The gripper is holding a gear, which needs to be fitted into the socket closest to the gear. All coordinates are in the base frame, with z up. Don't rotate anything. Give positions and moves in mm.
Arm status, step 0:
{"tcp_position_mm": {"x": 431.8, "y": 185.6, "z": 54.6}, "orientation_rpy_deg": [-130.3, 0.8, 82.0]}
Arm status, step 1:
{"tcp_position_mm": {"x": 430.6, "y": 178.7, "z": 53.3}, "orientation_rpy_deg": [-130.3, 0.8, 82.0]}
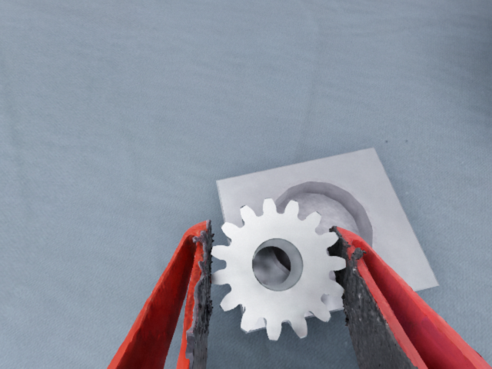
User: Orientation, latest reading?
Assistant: [-130.3, 0.8, 82.0]

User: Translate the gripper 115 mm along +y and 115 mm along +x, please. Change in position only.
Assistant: {"x": 115.0, "y": 115.0, "z": 0.0}
